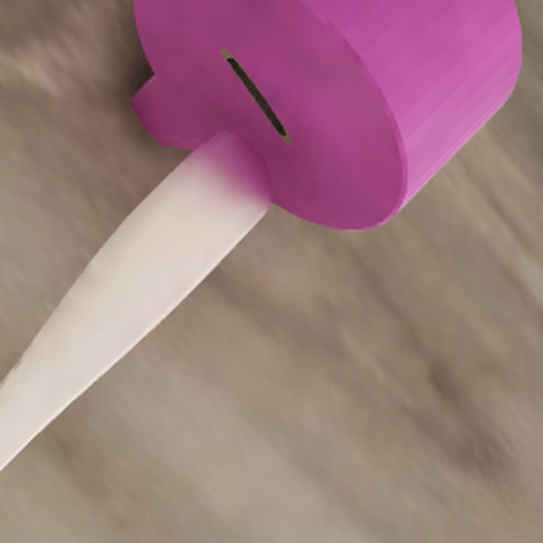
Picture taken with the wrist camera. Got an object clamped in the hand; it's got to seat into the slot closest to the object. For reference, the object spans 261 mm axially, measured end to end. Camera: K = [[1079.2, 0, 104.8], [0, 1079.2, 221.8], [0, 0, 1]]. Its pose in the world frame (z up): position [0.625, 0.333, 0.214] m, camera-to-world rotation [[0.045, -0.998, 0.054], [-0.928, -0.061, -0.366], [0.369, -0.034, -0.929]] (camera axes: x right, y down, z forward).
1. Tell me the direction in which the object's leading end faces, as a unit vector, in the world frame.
[0.66, -0.71, -0.24]
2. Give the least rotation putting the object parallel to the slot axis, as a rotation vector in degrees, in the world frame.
[-10, -9, 0]
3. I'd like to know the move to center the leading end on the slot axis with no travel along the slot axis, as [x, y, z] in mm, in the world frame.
[5.0, 4.7, -1.9]
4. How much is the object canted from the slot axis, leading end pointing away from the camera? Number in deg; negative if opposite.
13
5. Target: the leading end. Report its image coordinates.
(258, 152)
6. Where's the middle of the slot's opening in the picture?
(258, 96)
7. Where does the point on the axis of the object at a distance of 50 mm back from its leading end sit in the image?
(80, 346)
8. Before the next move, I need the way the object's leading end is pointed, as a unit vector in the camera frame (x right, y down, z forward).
[0.60, -0.61, 0.52]
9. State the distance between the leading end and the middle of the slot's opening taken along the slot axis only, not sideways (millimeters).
7.3 mm
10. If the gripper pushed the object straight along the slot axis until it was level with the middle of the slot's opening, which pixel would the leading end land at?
(286, 126)
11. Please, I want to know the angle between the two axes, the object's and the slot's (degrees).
14 degrees
